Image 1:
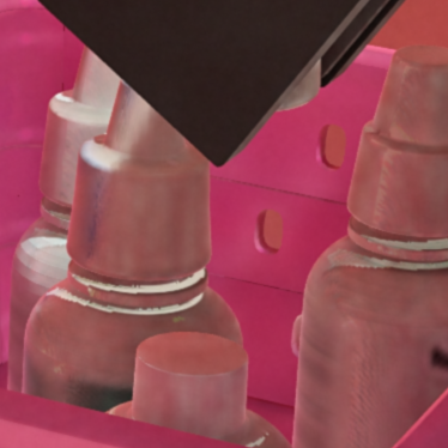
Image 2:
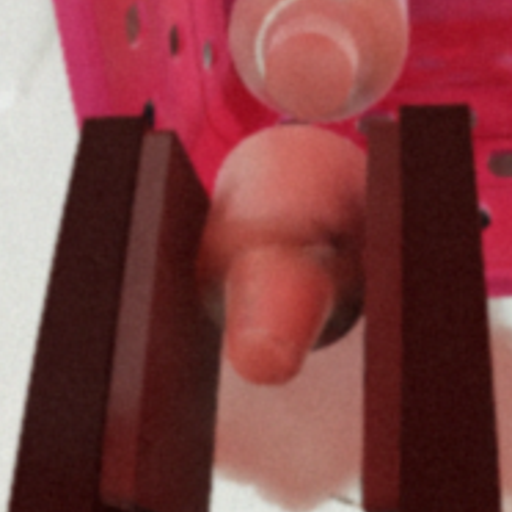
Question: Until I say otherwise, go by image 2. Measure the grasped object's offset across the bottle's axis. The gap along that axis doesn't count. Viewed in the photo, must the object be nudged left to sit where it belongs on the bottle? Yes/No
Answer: Yes
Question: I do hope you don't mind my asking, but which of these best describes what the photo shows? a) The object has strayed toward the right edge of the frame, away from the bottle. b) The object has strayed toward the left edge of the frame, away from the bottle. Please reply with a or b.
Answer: a
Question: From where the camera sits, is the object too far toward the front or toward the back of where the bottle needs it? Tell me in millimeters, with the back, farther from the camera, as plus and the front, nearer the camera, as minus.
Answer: +2 mm
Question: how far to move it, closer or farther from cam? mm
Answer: closer, 2 mm
